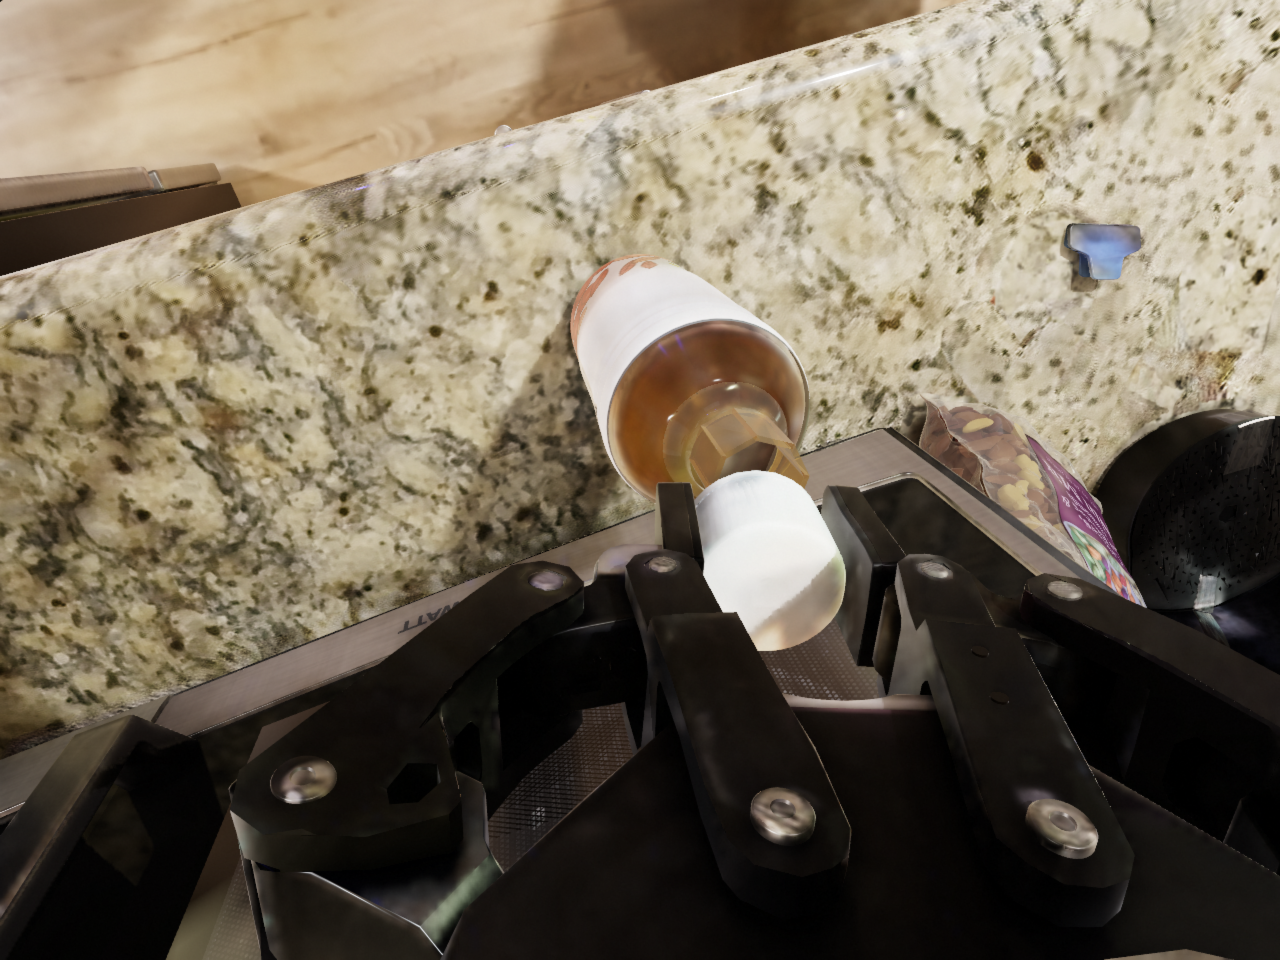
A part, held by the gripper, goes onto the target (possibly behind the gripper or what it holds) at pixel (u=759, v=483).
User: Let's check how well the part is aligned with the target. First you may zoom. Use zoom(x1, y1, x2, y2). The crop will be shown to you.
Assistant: zoom(580, 340, 880, 640)
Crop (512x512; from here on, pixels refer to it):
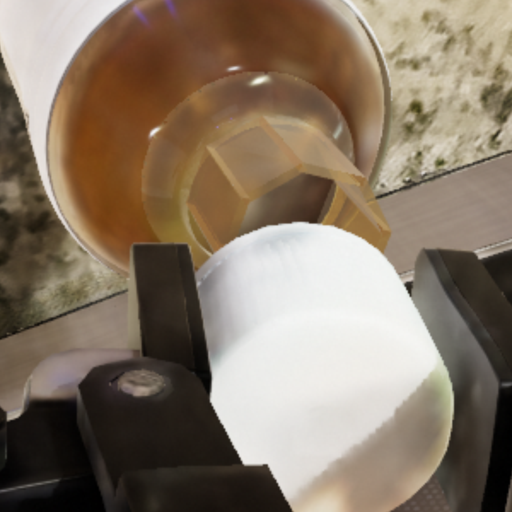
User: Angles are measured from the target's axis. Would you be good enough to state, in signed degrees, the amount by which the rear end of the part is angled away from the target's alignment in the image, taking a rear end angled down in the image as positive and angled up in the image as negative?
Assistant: +2.0°
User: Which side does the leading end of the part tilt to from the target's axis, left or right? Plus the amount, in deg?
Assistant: 9.0° right
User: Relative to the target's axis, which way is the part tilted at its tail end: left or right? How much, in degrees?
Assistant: 9.0° left
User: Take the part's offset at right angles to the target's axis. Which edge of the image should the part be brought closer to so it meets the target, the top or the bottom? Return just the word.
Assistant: top
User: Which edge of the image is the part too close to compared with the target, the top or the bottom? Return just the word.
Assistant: bottom
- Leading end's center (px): (292, 329)
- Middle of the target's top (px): (306, 244)
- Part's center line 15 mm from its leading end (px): (309, 391)
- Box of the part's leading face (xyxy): [175, 221, 409, 428]
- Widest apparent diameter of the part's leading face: 235 px
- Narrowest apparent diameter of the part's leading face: 205 px
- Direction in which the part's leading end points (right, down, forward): [0.00, -0.43, 0.90]
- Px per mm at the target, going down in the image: 6.5
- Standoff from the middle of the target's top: 19.8 mm
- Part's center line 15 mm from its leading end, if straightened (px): (329, 387)
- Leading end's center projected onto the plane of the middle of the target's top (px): (252, 266)
